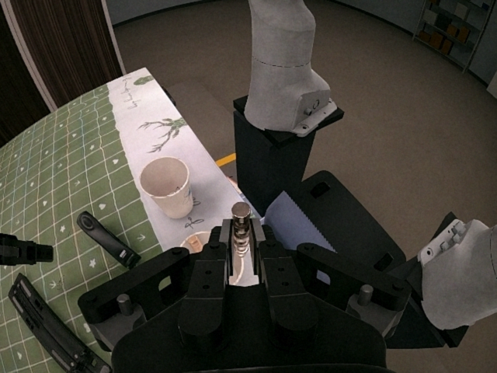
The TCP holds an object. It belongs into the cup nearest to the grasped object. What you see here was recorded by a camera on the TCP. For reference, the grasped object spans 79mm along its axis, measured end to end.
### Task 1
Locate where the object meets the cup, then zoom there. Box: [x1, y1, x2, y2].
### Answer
[120, 143, 350, 373]
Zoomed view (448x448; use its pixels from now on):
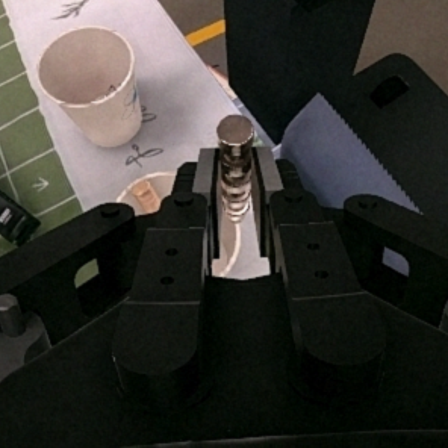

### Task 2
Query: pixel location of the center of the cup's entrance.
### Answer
[171, 231]

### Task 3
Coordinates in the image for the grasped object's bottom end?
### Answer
[236, 215]

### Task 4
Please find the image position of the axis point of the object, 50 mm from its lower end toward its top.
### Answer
[235, 169]

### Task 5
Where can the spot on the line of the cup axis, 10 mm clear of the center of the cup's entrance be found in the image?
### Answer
[169, 226]

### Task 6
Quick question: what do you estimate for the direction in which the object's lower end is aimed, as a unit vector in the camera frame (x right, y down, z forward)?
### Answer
[-0.02, 0.59, 0.81]

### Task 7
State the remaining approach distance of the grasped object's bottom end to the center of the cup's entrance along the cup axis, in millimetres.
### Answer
Unclear from this far: probably 42 to 69 mm. A closer look would settle it.

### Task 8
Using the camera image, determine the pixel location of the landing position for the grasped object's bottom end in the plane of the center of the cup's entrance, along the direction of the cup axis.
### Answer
[238, 242]

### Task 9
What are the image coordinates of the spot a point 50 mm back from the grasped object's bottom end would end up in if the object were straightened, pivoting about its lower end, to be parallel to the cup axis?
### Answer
[233, 172]

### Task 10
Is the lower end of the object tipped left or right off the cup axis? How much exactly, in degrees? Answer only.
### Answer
left, 1°

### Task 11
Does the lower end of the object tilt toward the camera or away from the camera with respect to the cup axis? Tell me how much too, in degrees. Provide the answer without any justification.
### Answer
toward, 1°

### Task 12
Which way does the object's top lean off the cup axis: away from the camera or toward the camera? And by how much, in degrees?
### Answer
away, 1°

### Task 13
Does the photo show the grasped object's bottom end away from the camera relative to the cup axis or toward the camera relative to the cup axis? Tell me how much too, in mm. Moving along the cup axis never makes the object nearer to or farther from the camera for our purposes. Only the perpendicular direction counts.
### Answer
toward, 18.0 mm

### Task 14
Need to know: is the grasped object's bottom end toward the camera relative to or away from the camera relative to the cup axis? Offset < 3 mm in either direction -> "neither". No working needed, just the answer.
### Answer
toward

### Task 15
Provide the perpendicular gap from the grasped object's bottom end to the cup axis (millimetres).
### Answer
38.2 mm

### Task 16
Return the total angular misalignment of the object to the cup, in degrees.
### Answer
2°
